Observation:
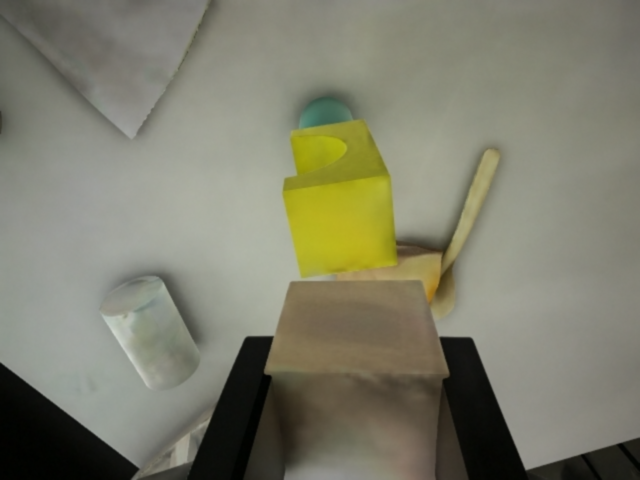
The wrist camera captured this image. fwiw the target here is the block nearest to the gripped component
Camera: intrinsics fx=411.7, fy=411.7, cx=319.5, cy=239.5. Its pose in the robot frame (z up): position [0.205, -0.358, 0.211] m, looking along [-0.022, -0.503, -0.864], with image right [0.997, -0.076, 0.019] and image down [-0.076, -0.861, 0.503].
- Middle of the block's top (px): (342, 230)
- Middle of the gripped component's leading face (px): (356, 333)
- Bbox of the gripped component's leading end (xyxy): [289, 278, 422, 382]
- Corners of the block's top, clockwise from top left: (281, 191), (391, 174), (398, 266), (301, 279)
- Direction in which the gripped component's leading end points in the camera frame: [0.08, -0.41, 0.91]
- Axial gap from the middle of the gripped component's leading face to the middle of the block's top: 32.0 mm
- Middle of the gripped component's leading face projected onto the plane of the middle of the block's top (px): (346, 257)
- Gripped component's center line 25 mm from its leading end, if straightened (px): (369, 433)
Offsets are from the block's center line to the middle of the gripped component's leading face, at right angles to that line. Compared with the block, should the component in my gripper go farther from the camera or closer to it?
It should go closer to the camera.
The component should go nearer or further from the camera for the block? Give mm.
Nearer, 9.2 mm.
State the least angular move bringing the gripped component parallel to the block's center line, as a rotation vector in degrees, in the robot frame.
[6, 5, 0]
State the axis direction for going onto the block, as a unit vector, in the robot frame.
[0.00, 0.00, -1.00]
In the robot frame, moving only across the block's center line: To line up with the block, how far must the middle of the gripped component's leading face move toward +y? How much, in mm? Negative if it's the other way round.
9.1
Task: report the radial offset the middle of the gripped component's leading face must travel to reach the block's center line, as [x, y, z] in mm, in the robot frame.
[-0.5, 9.1, 0.0]
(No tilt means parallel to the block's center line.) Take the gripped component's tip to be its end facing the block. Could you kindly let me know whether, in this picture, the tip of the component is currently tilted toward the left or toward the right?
The tip is tilted toward the right.
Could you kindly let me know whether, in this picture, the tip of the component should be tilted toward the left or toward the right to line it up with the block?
The tip should be tilted toward the left.
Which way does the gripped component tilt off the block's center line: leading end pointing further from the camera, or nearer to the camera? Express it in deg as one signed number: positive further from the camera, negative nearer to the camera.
6
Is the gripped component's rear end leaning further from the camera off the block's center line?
No
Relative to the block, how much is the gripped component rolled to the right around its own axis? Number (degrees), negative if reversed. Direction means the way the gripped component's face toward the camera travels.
6
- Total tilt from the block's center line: 8°
